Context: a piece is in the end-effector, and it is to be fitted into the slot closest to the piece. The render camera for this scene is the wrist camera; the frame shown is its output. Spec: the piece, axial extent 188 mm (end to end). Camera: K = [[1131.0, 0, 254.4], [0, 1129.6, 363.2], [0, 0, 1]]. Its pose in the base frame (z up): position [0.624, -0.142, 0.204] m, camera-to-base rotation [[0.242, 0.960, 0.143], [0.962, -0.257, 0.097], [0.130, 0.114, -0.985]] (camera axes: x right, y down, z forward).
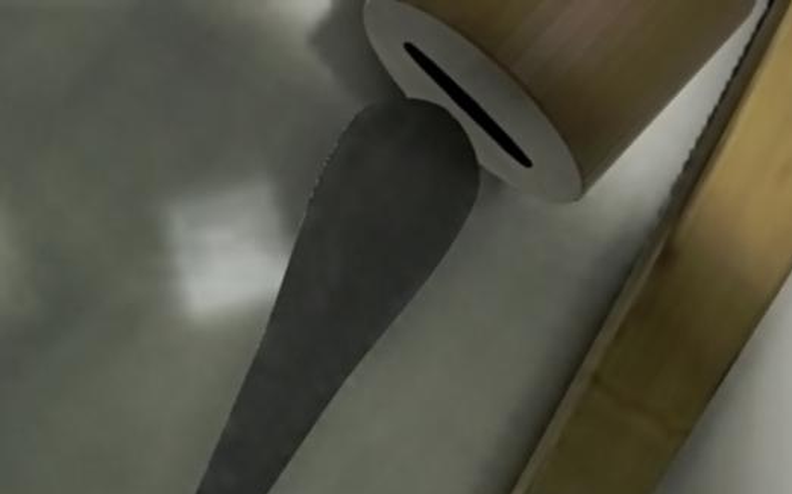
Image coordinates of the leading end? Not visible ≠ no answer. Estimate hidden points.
(442, 109)

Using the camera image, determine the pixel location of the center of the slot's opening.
(468, 105)

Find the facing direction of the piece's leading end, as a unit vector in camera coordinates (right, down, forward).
[0.48, -0.85, 0.24]

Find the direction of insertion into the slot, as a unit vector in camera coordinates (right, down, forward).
[0.68, -0.73, 0.00]

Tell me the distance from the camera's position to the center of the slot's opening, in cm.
18.1 cm

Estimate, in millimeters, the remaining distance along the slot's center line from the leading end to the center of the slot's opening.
5 mm

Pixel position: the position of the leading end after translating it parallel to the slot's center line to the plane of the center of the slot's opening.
(465, 84)

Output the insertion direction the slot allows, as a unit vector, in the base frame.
[-0.54, 0.84, 0.00]

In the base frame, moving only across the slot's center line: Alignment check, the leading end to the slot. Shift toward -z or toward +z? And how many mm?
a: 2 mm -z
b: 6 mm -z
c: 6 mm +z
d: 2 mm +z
b

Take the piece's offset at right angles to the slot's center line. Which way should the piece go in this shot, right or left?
It should go right.

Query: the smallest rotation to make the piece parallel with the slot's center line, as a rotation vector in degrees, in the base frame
[13, 8, -10]

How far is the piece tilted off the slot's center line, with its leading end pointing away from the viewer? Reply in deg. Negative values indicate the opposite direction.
14

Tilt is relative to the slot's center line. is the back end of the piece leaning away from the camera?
no

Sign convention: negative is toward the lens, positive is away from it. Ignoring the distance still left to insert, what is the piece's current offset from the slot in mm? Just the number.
-6
